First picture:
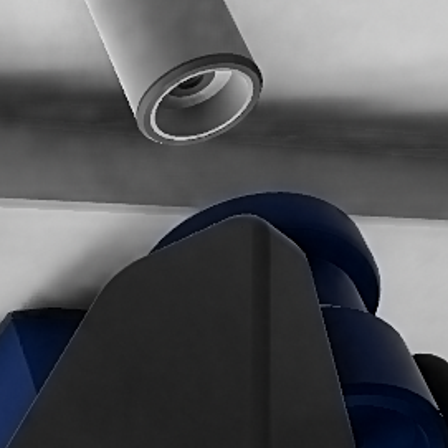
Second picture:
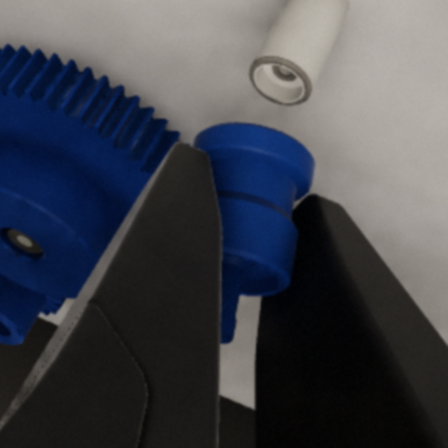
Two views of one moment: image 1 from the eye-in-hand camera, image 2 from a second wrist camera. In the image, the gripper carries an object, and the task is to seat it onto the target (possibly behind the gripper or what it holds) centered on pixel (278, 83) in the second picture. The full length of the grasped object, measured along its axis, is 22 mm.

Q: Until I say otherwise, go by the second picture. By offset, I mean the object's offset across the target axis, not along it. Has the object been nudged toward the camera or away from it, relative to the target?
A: Toward it

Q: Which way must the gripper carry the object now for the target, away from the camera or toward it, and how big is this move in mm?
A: Away from the camera, 1.7 mm.

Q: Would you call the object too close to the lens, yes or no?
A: Yes

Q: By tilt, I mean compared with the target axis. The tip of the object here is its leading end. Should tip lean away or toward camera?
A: away

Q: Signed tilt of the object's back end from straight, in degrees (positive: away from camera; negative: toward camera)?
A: +8°

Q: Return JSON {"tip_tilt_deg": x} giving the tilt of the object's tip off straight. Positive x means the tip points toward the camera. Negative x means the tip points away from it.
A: {"tip_tilt_deg": 8}

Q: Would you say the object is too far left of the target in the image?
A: No

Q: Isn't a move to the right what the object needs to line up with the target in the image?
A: No

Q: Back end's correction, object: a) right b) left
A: b
